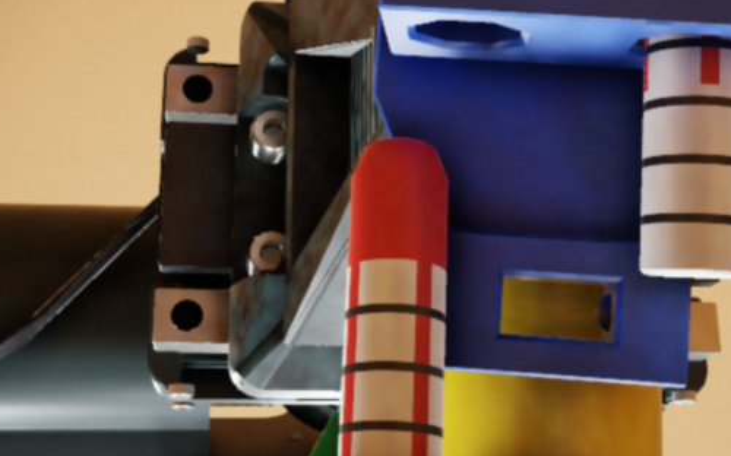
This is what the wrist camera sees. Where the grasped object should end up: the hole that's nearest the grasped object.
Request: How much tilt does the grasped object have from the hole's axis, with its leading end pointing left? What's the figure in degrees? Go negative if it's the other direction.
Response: 2
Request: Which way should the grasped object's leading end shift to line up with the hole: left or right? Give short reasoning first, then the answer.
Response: Leading end at (401, 149), hole at (467, 35)
Gap along the axis ≈ 9.8 mm
Pushed straight in, it lands at (406, 47)
Its miss has a component of 60.1 px left
Scale that way ≈ 10.8 px/mm
Offset = 60.1 / 10.8 = 5.6 mm
=> Right
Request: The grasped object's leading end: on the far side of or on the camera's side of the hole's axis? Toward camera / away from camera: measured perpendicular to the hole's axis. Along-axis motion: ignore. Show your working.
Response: Leading end at (401, 149), hole at (467, 35)
Gap along the axis ≈ 9.8 mm
Pushed straight in, it lands at (406, 47)
Its miss has a component of 14.9 px away from the camera
Scale that way ≈ 2.49 px/mm
Offset = 14.9 / 2.49 = 6.0 mm
=> Far side
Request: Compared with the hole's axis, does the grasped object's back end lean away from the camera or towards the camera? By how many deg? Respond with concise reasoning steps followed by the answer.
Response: If it were straight, the grasped object would be seen about 82° from end-on
It's seen about 69° from end-on
Its back end leans 82 - 69 = 13° towards the camera, so its leading end points away from the camera
=> 13° towards
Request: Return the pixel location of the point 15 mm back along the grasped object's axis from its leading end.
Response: (395, 304)
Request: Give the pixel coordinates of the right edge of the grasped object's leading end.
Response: (442, 150)
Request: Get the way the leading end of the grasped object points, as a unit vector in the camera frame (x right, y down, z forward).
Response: [0.03, -0.94, 0.34]
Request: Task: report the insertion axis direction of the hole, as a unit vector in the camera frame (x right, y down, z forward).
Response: [0.06, -0.99, 0.11]
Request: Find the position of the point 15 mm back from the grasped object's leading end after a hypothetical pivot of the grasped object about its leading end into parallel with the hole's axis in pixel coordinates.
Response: (391, 309)
